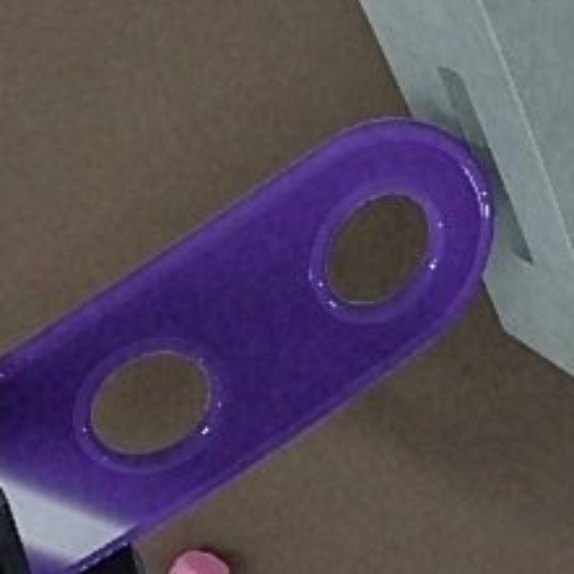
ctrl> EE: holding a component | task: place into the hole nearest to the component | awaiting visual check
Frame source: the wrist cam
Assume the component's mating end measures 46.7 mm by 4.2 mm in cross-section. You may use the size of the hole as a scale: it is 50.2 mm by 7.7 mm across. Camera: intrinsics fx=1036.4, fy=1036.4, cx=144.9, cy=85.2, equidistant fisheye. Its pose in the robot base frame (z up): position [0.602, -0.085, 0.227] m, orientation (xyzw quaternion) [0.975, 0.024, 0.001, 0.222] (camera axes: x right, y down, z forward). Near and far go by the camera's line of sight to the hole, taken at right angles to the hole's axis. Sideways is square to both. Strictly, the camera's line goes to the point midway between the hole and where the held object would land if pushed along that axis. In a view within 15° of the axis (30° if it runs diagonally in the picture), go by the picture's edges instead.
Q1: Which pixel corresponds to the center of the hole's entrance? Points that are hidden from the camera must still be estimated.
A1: (488, 170)
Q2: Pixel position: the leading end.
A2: (484, 173)
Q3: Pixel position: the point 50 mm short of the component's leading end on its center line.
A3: (275, 321)
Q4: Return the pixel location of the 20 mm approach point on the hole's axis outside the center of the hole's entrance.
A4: (413, 232)
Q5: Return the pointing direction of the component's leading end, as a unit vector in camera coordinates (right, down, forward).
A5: [0.84, -0.54, 0.10]
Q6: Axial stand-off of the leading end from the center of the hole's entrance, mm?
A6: 1 mm
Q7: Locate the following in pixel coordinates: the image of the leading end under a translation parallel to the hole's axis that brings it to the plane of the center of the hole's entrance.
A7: (487, 170)
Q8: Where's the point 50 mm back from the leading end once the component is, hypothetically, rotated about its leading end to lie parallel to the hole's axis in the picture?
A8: (285, 332)
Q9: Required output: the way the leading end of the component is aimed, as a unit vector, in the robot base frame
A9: [0.81, 0.48, -0.33]
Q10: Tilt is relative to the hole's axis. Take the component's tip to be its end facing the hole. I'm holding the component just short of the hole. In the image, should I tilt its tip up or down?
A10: Up
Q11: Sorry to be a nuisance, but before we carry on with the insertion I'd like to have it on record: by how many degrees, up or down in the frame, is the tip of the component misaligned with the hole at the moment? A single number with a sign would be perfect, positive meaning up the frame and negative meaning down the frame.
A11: -3°
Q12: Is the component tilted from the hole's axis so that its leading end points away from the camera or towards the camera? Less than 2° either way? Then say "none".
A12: towards
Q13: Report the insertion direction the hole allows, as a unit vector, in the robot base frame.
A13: [0.78, 0.47, -0.41]
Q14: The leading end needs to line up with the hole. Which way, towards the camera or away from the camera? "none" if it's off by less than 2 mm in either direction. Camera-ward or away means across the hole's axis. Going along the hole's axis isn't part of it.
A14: none
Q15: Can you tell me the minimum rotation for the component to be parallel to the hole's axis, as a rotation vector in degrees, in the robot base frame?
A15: [-2, 4, 0]
